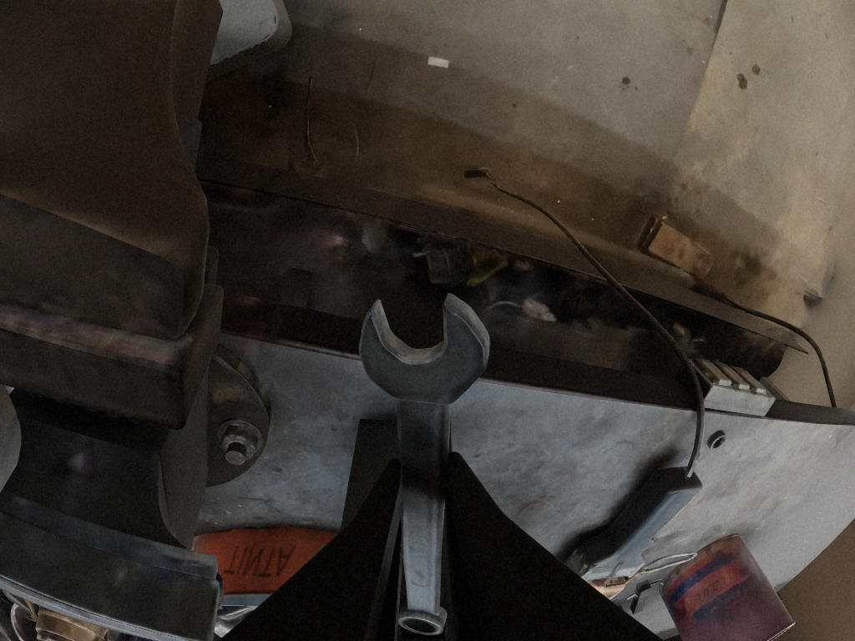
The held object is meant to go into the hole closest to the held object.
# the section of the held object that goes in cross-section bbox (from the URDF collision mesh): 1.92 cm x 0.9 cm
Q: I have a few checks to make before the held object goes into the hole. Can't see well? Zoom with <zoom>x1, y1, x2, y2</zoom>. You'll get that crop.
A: <zoom>370, 541, 470, 641</zoom>
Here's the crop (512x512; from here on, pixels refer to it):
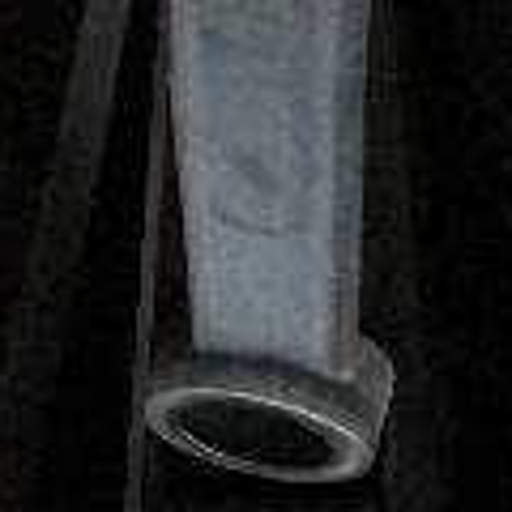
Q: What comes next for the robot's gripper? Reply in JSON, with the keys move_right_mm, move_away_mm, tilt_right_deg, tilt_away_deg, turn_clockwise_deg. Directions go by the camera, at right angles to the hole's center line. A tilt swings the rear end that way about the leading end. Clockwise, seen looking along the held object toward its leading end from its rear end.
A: {"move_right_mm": 0.3, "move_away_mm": 0.1, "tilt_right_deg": 0, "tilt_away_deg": 0, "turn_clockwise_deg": -13}
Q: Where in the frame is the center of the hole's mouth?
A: [271, 444]
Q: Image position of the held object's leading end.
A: [268, 432]
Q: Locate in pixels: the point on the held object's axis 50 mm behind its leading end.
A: [268, 182]
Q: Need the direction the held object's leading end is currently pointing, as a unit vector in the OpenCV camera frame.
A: [-0.01, 0.87, 0.50]
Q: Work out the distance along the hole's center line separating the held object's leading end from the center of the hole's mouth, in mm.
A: 3.5 mm
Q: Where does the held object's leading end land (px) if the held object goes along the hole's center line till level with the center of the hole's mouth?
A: [268, 445]
